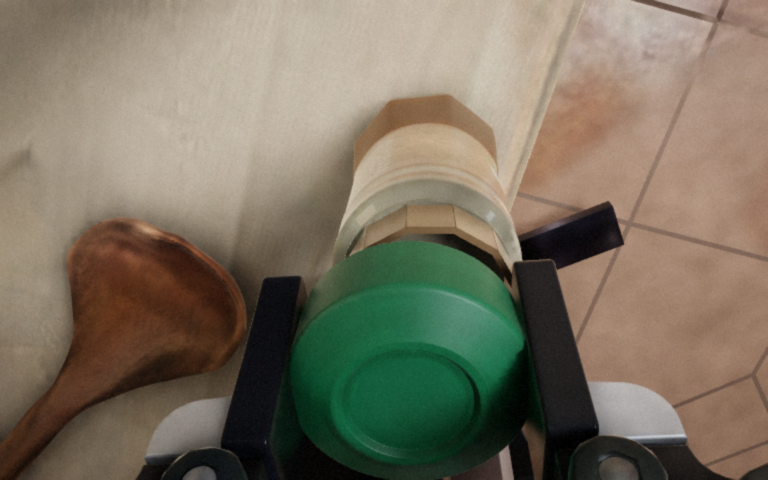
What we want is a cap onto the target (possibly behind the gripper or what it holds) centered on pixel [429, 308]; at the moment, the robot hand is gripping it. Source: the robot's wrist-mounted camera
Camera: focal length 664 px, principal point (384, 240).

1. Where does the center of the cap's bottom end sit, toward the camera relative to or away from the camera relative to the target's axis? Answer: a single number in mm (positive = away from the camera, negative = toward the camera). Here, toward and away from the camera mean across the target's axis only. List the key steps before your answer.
Leading end at (409, 338), target at (429, 308)
Gap along the axis ≈ 8.0 mm
Pushed straight on, it lands at (410, 316)
Its miss has a component of 7.3 px away from the camera
Scale that way ≈ 4.5 px/mm
Offset = 7.3 / 4.5 = 1.6 mm
Final answer: 1.6

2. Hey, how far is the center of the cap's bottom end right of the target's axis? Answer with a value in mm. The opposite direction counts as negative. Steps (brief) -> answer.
Leading end at (409, 338), target at (429, 308)
Gap along the axis ≈ 8.0 mm
Pushed straight on, it lands at (410, 316)
Its miss has a component of 19.3 px left
Scale that way ≈ 5.15 px/mm
Offset = 19.3 / 5.15 = 3.7 mm
Final answer: -3.7

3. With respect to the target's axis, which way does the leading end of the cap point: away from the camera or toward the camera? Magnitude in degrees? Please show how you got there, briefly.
If it were straight, the cap would be seen about 32° from end-on
It's seen about 36° from end-on
Its tail end leans 36 - 32 = 4° away from the camera, so its leading end points toward the camera
Final answer: Toward, 4 deg

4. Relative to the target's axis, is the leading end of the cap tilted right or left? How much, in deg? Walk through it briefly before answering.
Leading end at (409, 338)
10 mm back along its center line: (409, 372)
If it were straight, that would be at (409, 369)
The difference has a component of 0.3 px right
At about 5.87 px/mm, that's 0.3 / 5.87 = 0.1 mm
Its tail end leans asin(0.1 / 10) = 1° that way, so its leading end points left
Final answer: Left, 1 deg
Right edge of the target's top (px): (520, 307)
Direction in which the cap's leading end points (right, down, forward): [0.03, -0.46, 0.89]
